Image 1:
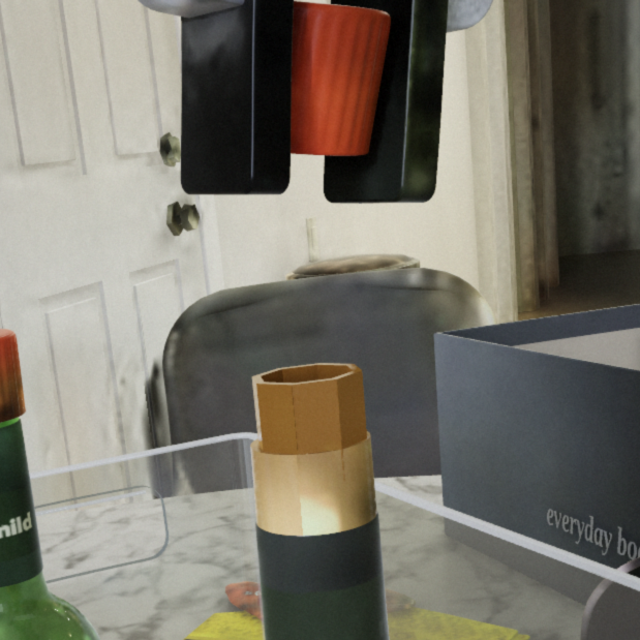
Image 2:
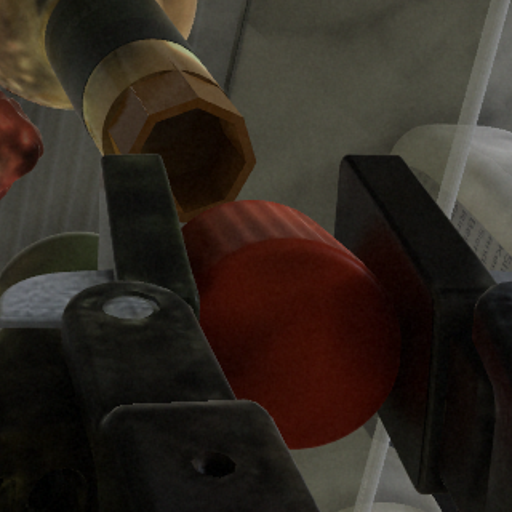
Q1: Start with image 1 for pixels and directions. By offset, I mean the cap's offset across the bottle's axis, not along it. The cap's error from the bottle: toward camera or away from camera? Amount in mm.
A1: Away from camera, 2 mm.
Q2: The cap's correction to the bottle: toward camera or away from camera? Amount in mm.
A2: Toward camera, 2 mm.
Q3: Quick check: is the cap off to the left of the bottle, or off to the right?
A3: It's off to the right.
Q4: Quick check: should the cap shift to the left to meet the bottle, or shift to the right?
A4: It should shift to the left.
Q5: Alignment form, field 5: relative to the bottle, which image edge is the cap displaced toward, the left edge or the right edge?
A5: Right edge
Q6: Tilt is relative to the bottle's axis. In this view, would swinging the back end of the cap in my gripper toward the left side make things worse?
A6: No
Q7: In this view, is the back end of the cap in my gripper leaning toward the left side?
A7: No
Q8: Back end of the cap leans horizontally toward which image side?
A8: Right
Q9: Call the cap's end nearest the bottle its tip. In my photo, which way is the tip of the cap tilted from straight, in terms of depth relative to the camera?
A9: Away from the camera
